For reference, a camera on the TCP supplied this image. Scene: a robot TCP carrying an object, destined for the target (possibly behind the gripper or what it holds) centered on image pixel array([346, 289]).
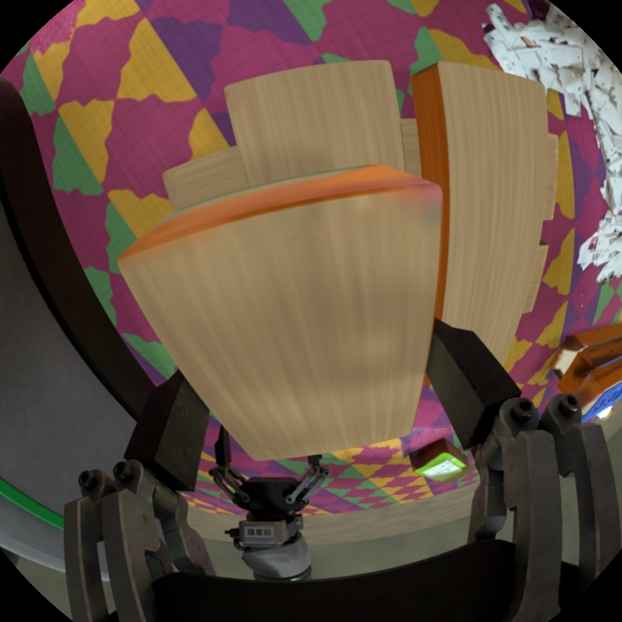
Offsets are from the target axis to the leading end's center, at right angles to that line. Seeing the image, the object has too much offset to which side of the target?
The left
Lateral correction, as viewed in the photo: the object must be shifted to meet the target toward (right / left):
Right
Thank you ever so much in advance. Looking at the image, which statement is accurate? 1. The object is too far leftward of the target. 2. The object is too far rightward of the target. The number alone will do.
1
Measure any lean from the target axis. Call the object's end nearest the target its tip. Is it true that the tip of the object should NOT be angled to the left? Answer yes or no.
yes
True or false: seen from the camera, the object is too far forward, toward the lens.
True
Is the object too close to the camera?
Yes.
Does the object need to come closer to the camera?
No.
